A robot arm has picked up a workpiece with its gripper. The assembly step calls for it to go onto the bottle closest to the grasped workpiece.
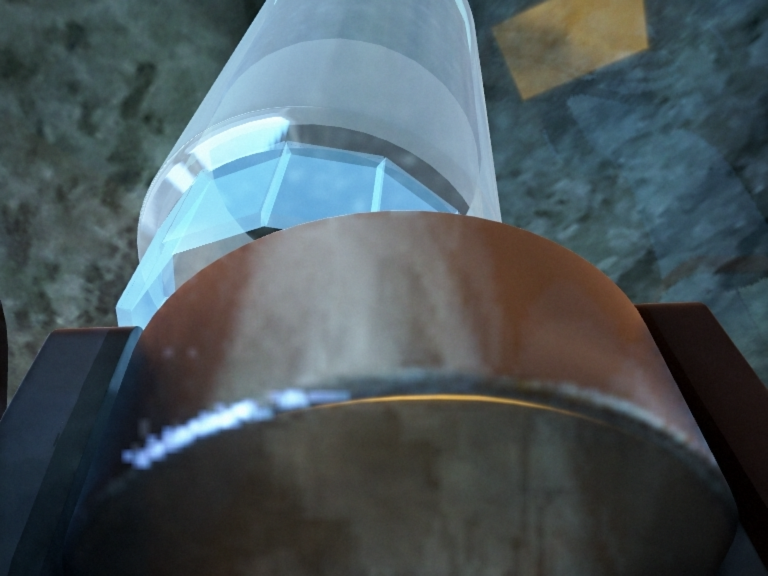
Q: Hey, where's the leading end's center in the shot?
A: (393, 425)
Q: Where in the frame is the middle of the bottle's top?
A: (303, 369)
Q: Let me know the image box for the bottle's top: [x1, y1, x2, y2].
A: [116, 215, 487, 476]
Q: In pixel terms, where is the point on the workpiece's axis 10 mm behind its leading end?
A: (400, 535)
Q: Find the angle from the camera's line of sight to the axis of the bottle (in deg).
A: 48°
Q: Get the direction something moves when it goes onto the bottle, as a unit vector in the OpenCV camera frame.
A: [0.06, -0.64, 0.77]
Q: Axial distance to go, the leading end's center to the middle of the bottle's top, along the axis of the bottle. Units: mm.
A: 9.9 mm
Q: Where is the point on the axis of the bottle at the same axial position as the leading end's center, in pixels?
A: (286, 451)
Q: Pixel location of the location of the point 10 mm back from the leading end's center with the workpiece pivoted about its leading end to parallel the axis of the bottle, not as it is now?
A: (386, 536)
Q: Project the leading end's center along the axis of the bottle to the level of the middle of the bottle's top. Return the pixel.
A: (398, 341)
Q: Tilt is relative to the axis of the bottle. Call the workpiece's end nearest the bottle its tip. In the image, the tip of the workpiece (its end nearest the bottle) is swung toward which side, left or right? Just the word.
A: left
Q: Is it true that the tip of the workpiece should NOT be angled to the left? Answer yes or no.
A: yes
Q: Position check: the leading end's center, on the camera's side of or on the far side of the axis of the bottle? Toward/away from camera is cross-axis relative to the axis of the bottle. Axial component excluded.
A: Camera's side
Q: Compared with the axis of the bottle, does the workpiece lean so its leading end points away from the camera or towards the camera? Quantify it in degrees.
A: Away, 2°
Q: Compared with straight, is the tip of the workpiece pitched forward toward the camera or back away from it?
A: The tip is pitched back away from the camera.
